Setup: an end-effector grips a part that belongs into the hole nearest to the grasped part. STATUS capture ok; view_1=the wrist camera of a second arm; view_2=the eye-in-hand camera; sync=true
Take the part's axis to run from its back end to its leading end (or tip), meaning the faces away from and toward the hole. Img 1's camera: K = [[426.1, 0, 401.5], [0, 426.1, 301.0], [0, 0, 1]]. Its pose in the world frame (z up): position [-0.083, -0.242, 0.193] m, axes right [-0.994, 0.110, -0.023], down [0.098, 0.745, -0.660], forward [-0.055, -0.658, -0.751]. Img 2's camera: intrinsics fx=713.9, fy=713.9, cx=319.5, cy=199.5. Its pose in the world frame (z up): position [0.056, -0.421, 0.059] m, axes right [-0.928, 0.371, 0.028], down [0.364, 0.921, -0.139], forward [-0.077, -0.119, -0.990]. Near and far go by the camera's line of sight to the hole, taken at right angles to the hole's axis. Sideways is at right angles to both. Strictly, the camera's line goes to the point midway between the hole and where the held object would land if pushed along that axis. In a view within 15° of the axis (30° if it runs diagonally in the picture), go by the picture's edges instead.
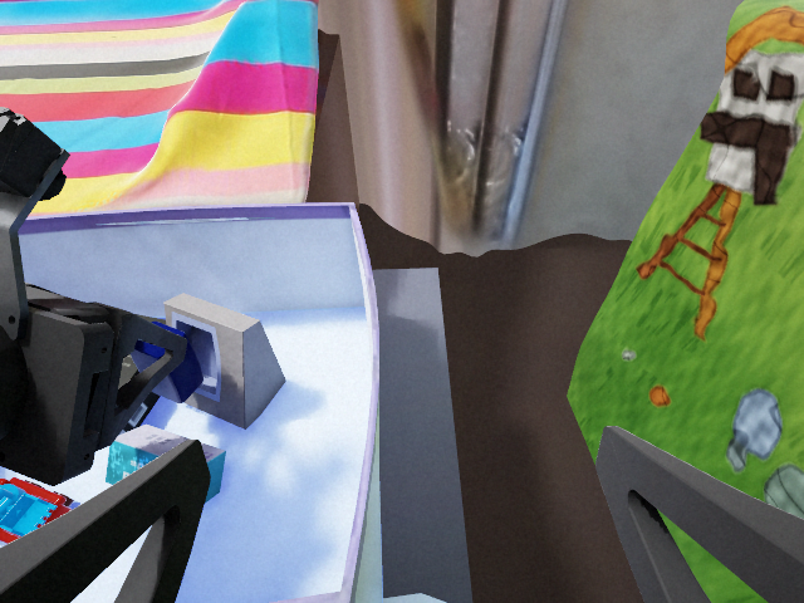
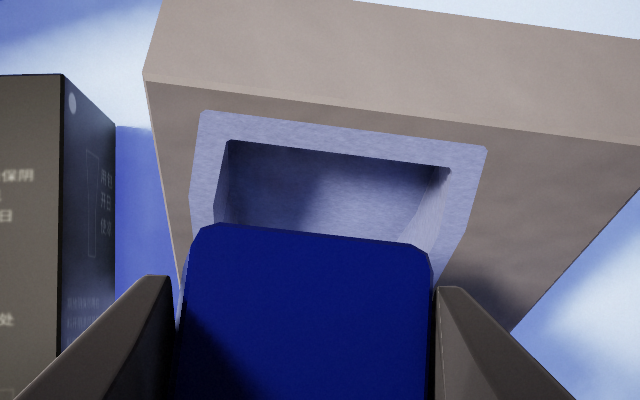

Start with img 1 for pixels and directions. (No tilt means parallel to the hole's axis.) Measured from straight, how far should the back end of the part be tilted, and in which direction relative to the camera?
11°, toward the camera
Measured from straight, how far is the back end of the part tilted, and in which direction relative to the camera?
11°, away from the camera
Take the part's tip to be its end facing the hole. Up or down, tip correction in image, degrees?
Down 13°
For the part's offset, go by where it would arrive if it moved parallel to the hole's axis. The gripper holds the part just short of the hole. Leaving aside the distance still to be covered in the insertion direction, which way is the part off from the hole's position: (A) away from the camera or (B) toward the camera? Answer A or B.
B
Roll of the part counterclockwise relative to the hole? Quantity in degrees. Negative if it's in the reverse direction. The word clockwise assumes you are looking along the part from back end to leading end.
-2
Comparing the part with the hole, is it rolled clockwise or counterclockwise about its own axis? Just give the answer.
clockwise
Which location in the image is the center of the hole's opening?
(196, 358)
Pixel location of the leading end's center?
(180, 350)
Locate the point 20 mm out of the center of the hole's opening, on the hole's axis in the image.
(173, 373)
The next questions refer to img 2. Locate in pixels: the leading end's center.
(298, 267)
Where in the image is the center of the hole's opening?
(320, 246)
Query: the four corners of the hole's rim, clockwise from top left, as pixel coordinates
(208, 136), (470, 170), (395, 320), (218, 299)
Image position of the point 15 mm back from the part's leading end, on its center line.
(288, 374)
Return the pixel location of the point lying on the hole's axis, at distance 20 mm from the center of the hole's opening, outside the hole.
(308, 365)
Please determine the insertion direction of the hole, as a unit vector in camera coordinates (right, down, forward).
[0.09, -0.85, 0.52]
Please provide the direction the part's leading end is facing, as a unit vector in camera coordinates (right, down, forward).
[0.09, -0.96, 0.26]
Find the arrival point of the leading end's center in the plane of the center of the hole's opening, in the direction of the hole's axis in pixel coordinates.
(305, 211)
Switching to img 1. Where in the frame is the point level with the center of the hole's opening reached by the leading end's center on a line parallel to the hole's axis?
(191, 344)
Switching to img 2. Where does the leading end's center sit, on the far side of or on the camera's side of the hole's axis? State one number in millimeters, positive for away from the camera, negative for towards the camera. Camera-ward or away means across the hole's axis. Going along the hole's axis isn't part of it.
-11
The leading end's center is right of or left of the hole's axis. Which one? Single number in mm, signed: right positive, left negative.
-3
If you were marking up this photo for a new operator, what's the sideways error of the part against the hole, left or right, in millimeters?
Left, 3 mm
